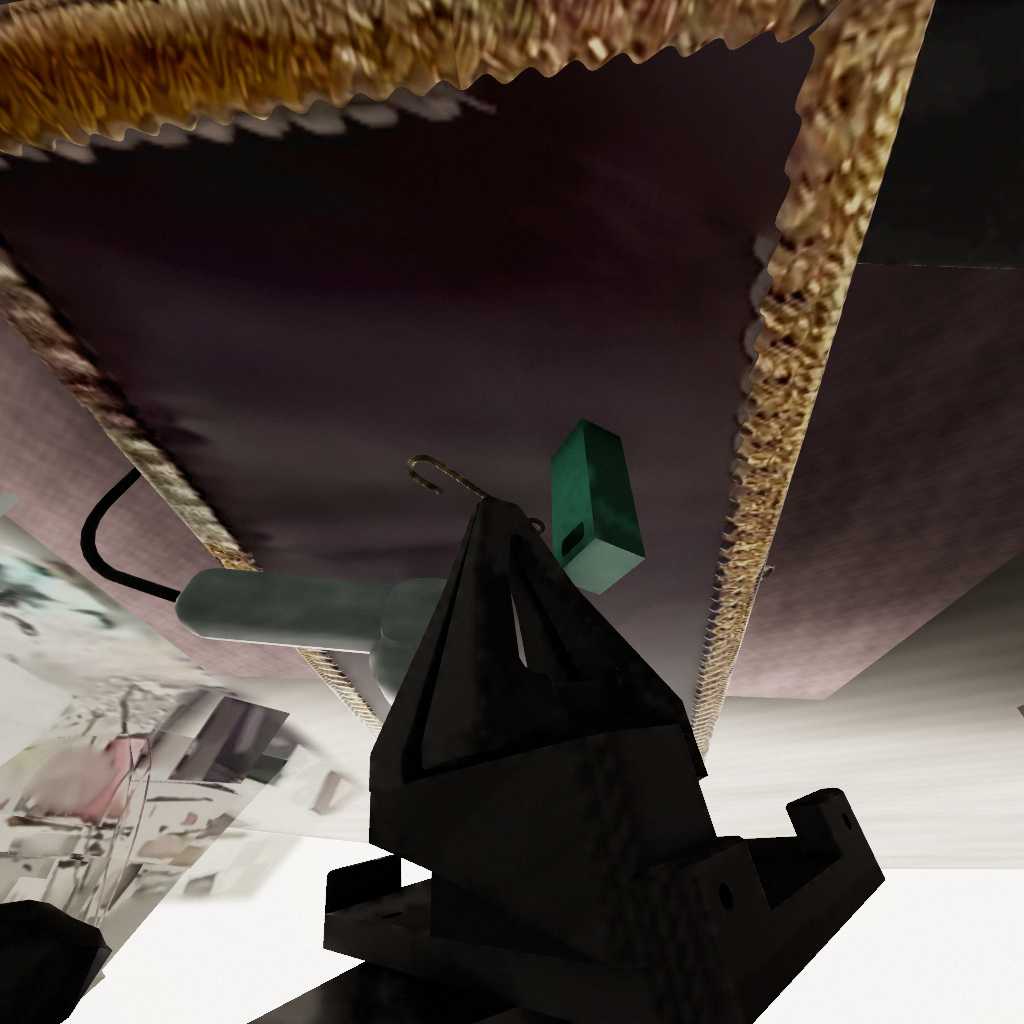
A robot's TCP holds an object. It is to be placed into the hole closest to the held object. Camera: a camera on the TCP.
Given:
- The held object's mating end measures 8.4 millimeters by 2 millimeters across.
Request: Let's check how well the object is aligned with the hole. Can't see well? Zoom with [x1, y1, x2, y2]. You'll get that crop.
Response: [510, 490, 610, 590]
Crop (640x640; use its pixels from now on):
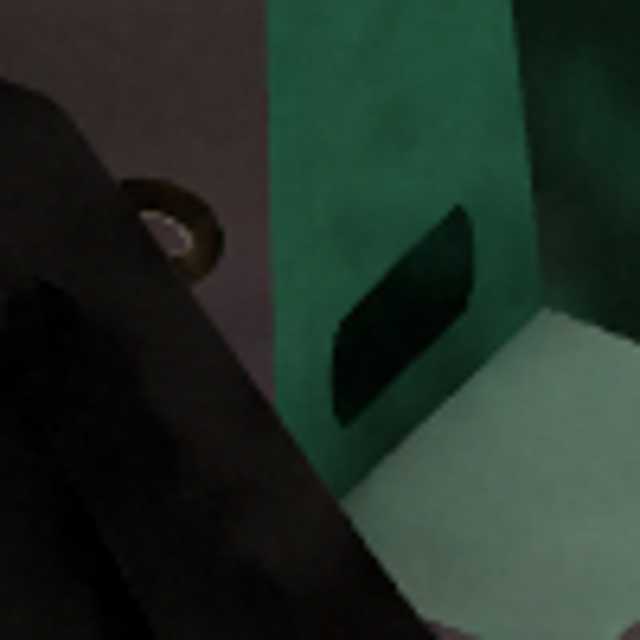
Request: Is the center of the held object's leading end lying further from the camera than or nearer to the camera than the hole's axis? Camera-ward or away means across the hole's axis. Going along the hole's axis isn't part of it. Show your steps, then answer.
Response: Leading end at [207, 274], hole at [400, 315]
Gap along the axis ≈ 10.5 mm
Pushed straight in, it lands at [372, 339]
Its miss has a component of 17.1 px further from the camera
Scale that way ≈ 8.2 px/mm
Offset = 17.1 / 8.2 = 2.1 mm
Final answer: further
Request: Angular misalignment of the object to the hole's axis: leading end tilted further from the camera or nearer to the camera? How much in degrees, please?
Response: 3° further
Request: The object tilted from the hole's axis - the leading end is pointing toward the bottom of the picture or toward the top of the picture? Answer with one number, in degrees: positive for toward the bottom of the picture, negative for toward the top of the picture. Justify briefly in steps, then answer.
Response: Leading end at [207, 274]
10 mm back along its center line: [61, 183]
If it were straight, that would be at [43, 211]
The difference has a component of 32.0 px toward the top of the picture
At about 18.98 px/mm, that's 32.0 / 18.98 = 1.7 mm
Its tail end leans asin(1.7 / 10) = 10° that way, so its leading end points toward the bottom of the picture
Final answer: +10
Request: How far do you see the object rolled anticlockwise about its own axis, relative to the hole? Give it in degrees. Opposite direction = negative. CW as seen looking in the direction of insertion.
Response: -2
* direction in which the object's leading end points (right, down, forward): [0.80, 0.50, 0.35]
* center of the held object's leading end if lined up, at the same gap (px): [233, 249]
